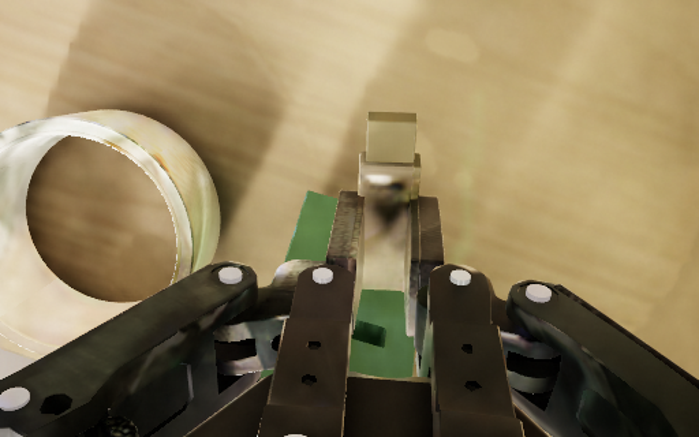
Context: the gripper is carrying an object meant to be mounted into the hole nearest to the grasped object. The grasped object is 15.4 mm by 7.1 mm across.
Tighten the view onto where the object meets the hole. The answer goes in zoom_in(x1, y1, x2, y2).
zoom_in(180, 90, 500, 410)
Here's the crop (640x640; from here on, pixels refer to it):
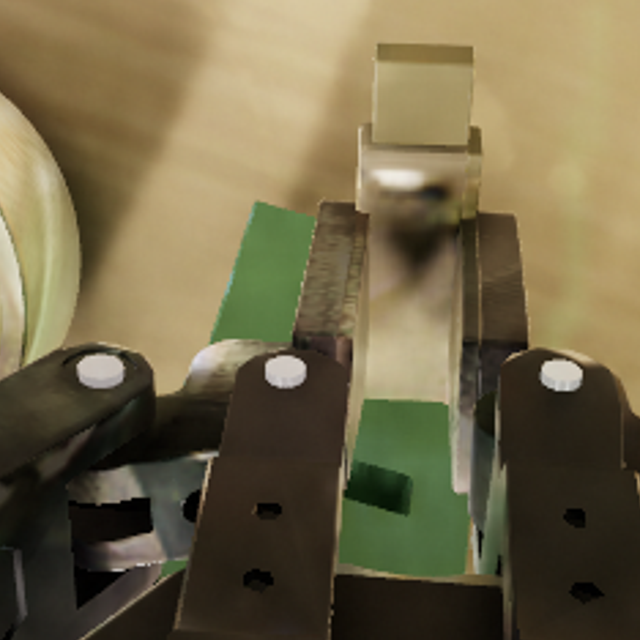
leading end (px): (404, 386)
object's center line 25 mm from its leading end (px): (412, 253)
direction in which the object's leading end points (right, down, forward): [-0.02, 0.77, 0.64]
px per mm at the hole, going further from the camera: 4.8
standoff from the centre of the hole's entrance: 1.97 cm
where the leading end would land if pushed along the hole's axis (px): (369, 476)
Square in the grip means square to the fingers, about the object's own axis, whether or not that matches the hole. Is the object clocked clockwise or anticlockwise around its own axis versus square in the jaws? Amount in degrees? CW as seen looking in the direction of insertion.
2° anticlockwise
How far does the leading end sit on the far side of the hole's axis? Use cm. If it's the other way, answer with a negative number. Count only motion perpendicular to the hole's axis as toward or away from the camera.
0.19
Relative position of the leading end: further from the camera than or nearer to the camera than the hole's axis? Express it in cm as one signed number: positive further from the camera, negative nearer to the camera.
0.19
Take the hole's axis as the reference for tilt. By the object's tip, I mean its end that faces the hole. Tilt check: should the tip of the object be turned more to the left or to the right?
left
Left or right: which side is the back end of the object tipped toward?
Left
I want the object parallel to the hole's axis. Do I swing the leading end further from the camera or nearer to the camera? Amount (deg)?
4° nearer
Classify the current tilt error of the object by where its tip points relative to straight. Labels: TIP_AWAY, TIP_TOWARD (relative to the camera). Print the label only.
TIP_AWAY
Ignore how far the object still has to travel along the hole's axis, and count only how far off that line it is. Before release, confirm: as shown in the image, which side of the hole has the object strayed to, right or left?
Right
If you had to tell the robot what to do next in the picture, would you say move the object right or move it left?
I'd say move it left.
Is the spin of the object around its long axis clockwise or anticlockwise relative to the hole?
anticlockwise
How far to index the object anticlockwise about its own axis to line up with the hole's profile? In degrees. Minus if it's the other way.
-7
